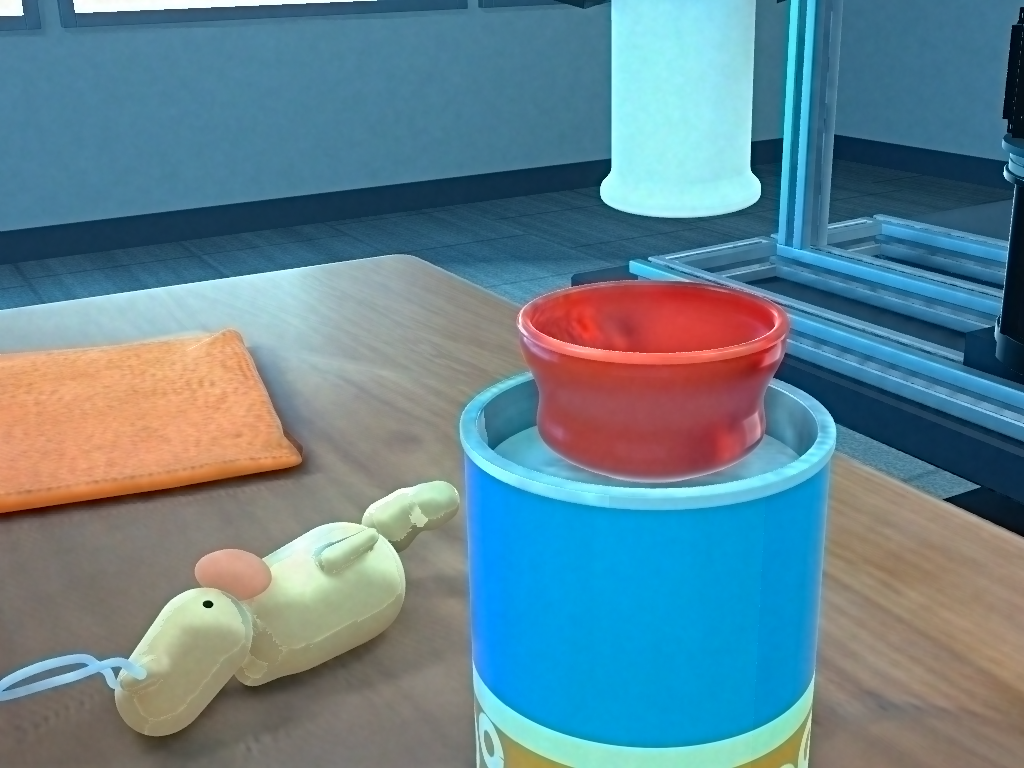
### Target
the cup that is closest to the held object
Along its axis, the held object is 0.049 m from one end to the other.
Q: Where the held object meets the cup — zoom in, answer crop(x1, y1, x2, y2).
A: crop(474, 0, 1024, 550)
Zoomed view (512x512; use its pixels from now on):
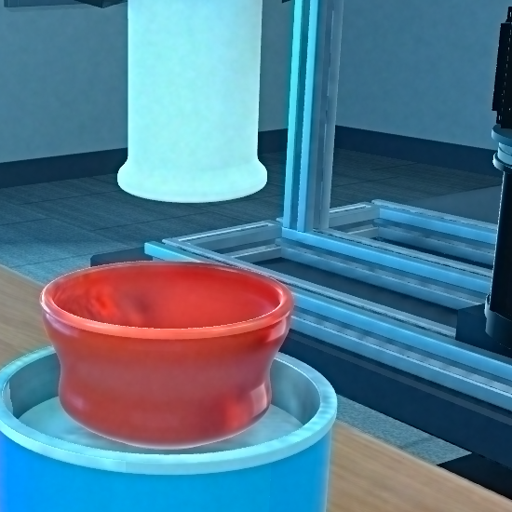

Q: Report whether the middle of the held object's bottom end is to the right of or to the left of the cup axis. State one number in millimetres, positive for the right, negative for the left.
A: 5

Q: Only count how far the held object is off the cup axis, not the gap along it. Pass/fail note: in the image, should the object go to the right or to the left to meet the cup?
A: To the left

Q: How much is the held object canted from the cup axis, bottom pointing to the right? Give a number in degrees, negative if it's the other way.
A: 1

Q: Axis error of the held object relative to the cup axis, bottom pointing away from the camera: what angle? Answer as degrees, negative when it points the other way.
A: 4

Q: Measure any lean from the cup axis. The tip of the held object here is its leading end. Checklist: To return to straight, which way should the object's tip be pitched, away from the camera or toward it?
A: The tip should be pitched 4° toward the camera.

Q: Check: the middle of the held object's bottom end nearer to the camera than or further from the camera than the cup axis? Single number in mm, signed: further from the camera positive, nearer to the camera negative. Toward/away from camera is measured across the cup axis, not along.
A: 19

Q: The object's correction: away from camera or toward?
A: Toward the camera.
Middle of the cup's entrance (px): [165, 291]
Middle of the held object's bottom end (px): [191, 182]
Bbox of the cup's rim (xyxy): [51, 262, 282, 327]
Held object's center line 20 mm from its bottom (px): [193, 80]
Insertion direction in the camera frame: [0.02, 0.94, 0.34]
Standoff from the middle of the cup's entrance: 17 mm
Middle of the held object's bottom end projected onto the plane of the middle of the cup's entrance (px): [189, 265]
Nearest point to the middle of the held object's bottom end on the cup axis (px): [167, 202]
